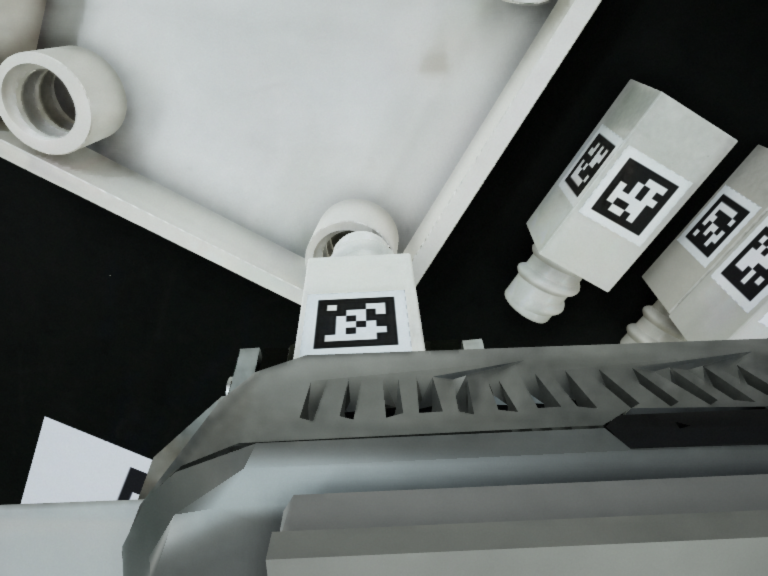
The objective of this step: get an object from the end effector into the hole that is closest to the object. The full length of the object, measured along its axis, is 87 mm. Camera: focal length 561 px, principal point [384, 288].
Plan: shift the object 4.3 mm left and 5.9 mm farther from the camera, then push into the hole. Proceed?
Not yet. Swing the object's back end 8° left and 4° closer to the camera, pivoting on its leading end. Then make that move, and slide it straight in.
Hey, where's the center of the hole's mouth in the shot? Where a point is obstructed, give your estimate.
[347, 261]
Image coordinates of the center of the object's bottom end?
[361, 255]
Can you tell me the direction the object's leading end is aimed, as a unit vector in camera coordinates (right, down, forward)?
[-0.04, -0.55, 0.83]
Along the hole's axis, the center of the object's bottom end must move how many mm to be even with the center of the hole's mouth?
4.4 mm
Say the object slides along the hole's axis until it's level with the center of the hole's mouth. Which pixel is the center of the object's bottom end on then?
[363, 250]
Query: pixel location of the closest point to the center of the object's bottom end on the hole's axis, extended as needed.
[345, 266]
